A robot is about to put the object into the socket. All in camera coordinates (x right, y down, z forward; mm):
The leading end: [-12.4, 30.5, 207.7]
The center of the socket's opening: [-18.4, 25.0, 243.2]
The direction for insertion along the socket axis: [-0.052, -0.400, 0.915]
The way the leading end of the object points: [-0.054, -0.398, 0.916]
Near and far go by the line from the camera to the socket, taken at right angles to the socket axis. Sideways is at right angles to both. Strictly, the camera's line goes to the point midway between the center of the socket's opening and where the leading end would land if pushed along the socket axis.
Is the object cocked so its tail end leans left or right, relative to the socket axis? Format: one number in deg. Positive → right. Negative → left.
0

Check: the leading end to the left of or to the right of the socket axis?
right

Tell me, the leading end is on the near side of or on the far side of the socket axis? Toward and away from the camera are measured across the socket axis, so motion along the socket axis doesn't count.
near side
